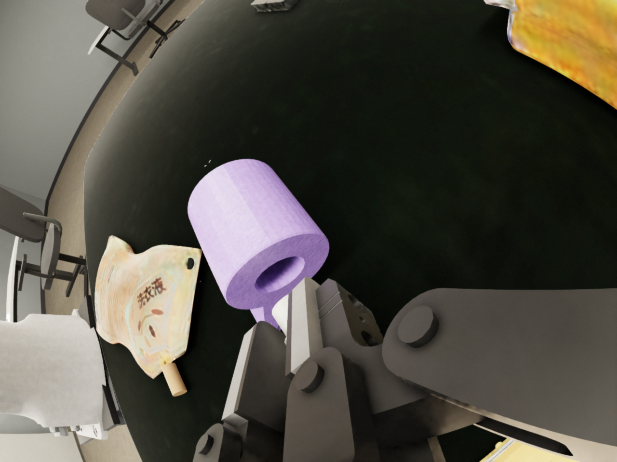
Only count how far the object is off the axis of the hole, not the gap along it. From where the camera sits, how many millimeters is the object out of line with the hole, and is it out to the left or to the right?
2 mm, to the left

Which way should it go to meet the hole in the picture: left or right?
Right
